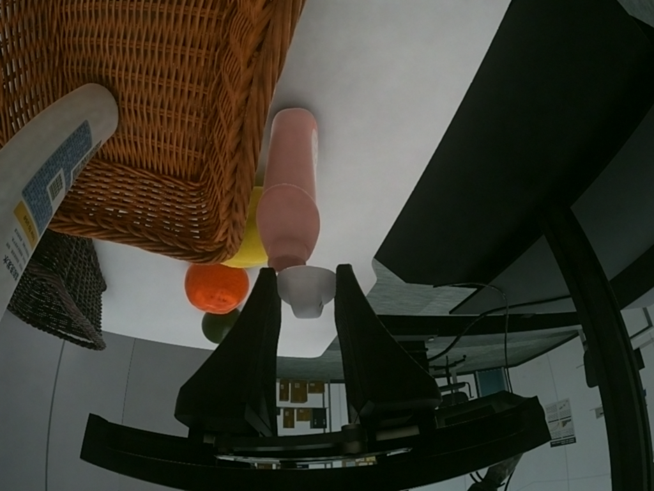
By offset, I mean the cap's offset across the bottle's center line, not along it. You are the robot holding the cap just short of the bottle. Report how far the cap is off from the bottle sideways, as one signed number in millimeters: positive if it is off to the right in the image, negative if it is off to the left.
+10 mm
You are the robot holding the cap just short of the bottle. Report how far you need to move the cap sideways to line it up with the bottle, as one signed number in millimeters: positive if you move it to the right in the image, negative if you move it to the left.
-10 mm
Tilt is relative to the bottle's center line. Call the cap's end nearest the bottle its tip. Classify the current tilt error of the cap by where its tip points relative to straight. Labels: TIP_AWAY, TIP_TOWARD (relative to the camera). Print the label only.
TIP_TOWARD
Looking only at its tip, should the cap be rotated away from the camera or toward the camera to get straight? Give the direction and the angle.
Away from the camera, 8°
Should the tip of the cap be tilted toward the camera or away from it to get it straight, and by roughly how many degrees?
Away from the camera, 8°
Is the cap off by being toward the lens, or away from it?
Toward the lens, 3 mm.
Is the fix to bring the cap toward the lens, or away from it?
Away from the lens, 3 mm.
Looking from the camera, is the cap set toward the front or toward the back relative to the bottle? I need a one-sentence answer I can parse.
It is set toward the front.
